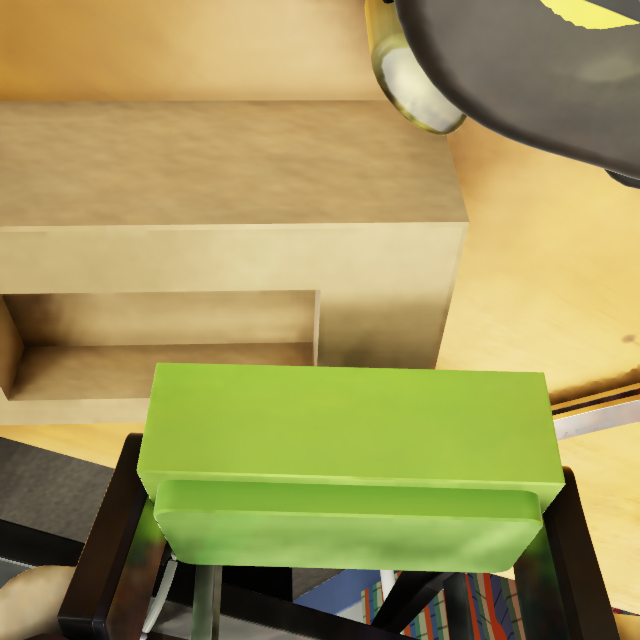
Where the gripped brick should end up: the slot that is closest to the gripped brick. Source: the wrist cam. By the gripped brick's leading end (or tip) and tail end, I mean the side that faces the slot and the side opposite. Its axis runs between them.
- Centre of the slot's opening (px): (152, 349)
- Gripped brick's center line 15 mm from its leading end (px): (344, 491)
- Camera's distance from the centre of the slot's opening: 14.1 cm
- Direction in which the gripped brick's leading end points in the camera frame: [0.03, -0.81, 0.58]
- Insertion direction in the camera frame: [-0.04, -0.75, 0.66]
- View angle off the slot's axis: 52°
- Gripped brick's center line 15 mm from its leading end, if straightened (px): (351, 487)
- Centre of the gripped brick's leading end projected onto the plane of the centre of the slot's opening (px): (340, 346)
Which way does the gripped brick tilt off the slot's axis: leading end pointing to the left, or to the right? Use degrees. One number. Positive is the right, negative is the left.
3
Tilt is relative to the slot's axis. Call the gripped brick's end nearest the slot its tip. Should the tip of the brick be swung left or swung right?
It should be swung left.
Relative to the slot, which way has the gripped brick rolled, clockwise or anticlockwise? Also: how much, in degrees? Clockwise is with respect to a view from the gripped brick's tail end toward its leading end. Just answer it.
1° anticlockwise
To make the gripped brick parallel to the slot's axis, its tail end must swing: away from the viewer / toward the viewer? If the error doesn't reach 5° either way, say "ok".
Toward
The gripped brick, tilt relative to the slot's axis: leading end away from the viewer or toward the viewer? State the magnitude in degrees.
6° toward
